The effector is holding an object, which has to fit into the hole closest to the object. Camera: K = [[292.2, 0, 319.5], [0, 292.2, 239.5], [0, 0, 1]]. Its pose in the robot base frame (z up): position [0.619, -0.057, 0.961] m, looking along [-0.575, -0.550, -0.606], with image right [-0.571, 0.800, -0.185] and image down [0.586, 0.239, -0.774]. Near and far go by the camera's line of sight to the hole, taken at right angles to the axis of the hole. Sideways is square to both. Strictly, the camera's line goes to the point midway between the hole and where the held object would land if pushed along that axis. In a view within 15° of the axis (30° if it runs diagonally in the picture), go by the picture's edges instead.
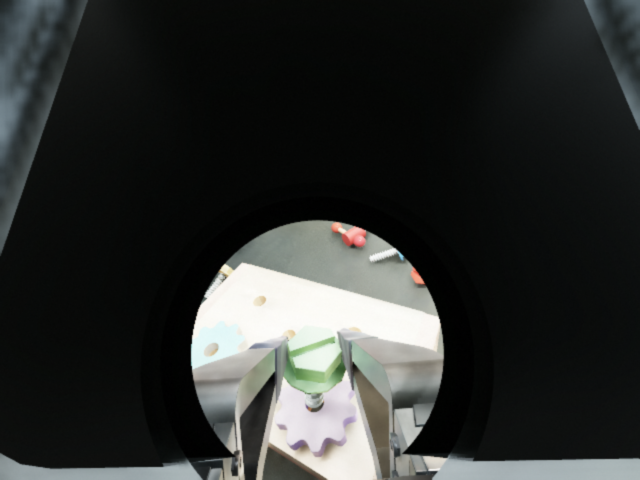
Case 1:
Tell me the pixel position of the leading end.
(313, 399)
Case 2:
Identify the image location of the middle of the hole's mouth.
(314, 401)
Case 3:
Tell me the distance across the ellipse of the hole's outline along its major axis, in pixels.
21
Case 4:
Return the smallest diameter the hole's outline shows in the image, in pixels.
18
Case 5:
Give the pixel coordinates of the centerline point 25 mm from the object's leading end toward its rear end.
(313, 379)
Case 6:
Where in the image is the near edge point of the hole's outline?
(318, 410)
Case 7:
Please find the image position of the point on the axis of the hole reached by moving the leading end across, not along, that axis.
(313, 399)
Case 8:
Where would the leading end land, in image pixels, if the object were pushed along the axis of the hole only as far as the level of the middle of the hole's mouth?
(314, 401)
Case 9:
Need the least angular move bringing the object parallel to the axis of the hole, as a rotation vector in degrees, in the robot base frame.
[9, 7, 0]
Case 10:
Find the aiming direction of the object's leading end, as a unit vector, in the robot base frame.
[0.12, -0.16, -0.98]
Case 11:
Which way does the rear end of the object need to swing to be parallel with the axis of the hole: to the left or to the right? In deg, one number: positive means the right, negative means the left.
-10
